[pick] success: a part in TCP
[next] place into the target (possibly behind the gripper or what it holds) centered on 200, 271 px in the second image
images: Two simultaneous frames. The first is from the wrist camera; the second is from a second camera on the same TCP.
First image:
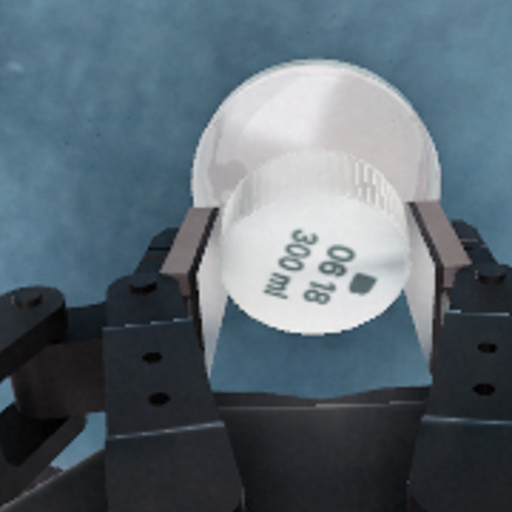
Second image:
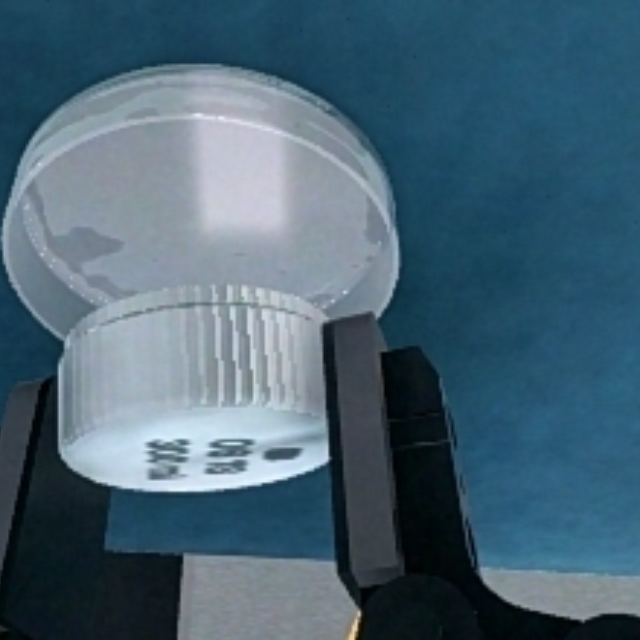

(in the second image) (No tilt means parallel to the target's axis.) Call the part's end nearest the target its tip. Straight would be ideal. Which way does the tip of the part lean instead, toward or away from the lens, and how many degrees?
Toward the lens, 14°

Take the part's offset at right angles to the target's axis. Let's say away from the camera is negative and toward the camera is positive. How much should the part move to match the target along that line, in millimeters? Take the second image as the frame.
+3.4 mm

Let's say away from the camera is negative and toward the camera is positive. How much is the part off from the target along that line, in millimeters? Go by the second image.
-3.4 mm

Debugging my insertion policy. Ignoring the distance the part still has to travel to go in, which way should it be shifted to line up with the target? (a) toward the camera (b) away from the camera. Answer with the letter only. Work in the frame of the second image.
a

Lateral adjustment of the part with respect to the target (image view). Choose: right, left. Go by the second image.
Left

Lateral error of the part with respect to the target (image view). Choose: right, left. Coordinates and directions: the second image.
Right

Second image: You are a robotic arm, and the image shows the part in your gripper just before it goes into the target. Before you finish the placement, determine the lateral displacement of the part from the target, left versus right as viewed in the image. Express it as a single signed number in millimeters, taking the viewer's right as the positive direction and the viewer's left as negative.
+0.8 mm

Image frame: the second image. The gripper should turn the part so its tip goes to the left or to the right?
So the tip goes to the right.
